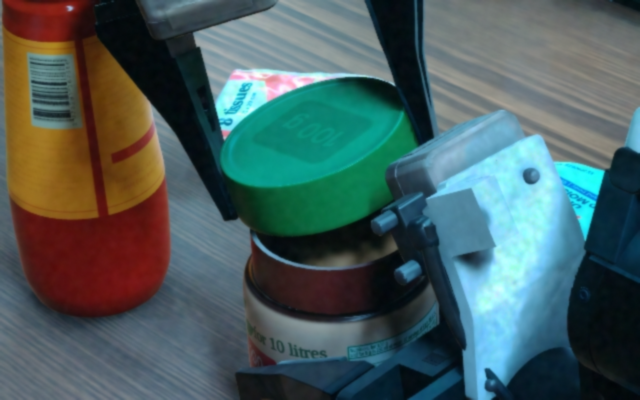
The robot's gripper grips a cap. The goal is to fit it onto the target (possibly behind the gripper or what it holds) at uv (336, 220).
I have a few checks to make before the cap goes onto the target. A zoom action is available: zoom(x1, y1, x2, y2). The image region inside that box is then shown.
zoom(210, 10, 560, 360)
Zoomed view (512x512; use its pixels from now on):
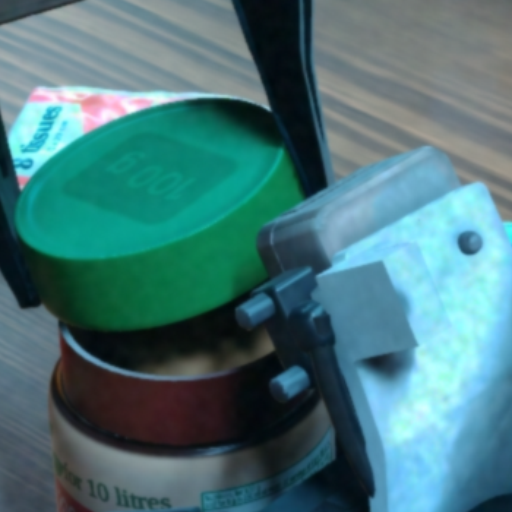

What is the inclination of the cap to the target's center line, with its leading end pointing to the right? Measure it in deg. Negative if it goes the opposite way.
+15

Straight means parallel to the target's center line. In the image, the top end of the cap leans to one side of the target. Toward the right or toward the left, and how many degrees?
Toward the left, 15°

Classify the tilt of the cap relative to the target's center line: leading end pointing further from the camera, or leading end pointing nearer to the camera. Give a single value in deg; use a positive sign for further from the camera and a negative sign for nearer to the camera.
-1

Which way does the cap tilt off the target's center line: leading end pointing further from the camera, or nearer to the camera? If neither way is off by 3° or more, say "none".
none

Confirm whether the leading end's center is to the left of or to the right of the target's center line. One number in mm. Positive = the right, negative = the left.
-1.4

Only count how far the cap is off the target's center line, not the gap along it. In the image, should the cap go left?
No

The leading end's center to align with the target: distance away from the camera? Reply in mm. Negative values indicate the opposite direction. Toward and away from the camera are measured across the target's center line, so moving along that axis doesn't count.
-11.5

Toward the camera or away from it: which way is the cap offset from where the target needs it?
Away
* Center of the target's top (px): (184, 307)
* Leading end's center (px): (174, 245)
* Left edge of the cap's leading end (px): (37, 285)
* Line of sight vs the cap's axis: 61°
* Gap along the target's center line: 10.0 mm
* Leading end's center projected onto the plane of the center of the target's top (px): (177, 281)
